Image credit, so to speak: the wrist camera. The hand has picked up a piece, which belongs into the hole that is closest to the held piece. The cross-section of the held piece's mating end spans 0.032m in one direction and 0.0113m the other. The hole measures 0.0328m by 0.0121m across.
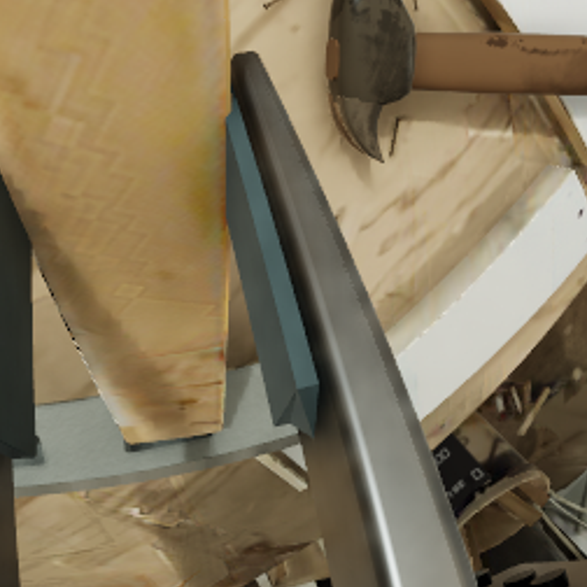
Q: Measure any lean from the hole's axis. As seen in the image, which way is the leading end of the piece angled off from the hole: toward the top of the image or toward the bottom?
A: bottom

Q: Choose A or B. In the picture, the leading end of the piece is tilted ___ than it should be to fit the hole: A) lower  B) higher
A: A

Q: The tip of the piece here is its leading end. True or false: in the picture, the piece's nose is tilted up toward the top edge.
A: False

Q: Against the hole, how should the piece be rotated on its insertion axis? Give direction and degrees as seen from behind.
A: Anticlockwise 4°

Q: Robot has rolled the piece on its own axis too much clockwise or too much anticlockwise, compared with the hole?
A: clockwise

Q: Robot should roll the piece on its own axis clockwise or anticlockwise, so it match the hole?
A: anticlockwise

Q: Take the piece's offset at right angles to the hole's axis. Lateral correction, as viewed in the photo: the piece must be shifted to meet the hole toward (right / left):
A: Left

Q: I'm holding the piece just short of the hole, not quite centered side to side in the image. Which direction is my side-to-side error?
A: Rightward.
